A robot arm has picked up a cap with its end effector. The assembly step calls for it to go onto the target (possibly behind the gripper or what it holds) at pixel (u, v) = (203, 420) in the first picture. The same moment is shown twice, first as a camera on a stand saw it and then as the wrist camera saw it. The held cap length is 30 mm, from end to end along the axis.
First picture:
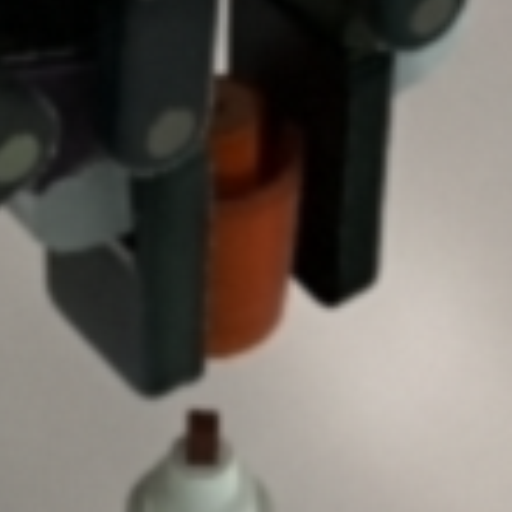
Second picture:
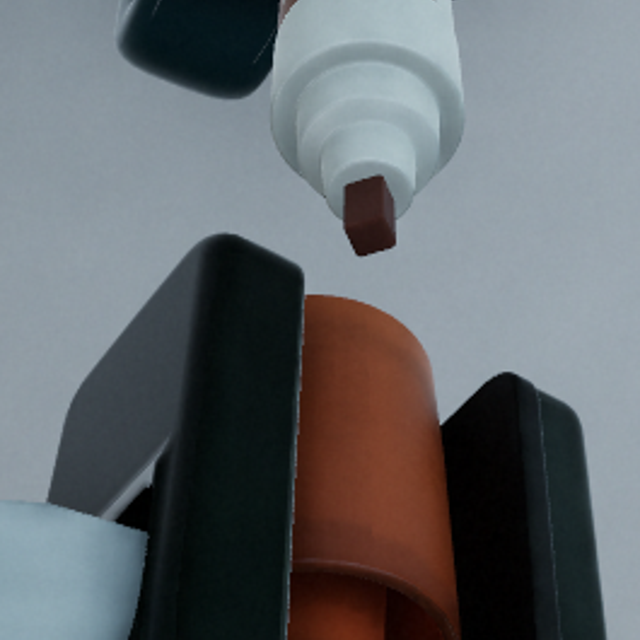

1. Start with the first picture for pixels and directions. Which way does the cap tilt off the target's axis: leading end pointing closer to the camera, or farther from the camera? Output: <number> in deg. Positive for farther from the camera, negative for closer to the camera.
0
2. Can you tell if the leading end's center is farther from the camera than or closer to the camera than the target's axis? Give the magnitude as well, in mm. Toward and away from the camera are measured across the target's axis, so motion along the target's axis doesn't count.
5 mm farther
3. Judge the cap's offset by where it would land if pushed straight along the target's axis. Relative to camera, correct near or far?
Near
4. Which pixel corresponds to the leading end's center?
(204, 299)
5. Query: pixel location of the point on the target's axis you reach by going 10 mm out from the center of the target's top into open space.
(204, 363)
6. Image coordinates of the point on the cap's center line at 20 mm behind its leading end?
(210, 174)
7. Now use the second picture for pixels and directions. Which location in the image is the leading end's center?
(313, 384)
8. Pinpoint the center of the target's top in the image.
(370, 238)
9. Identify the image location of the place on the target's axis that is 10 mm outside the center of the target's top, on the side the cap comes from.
(371, 318)
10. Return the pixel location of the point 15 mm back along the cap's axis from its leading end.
(309, 536)
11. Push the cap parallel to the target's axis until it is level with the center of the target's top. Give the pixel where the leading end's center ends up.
(316, 255)
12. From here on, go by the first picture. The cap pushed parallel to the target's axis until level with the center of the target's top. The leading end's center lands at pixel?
(202, 389)
